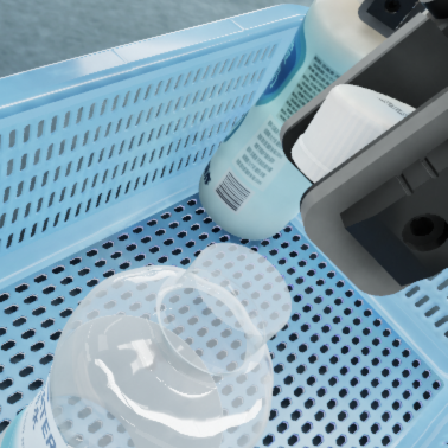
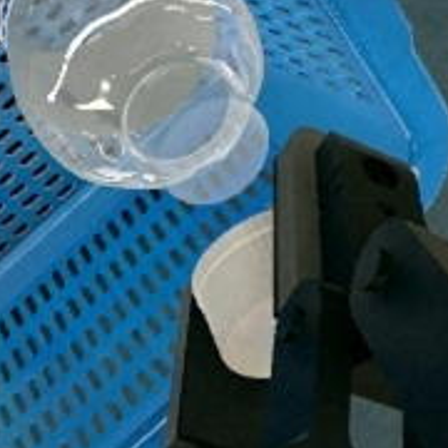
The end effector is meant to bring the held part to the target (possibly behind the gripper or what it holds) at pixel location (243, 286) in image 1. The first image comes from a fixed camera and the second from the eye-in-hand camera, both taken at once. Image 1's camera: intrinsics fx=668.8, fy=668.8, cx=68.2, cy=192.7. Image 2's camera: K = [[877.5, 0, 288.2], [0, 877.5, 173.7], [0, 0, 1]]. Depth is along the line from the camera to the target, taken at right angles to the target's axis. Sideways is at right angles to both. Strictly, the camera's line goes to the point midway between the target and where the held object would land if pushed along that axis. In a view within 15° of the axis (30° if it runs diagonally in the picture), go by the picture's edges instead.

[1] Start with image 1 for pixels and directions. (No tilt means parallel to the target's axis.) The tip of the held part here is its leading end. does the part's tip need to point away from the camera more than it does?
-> yes
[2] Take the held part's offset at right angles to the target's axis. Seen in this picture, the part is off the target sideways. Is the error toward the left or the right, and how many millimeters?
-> Toward the right, 4 mm
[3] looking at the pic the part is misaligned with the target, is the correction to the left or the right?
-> to the left
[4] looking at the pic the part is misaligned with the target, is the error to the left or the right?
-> to the right
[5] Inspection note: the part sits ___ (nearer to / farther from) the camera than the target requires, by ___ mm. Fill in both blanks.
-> Farther from, 4 mm
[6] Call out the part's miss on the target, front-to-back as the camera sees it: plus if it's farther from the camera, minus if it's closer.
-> +4 mm
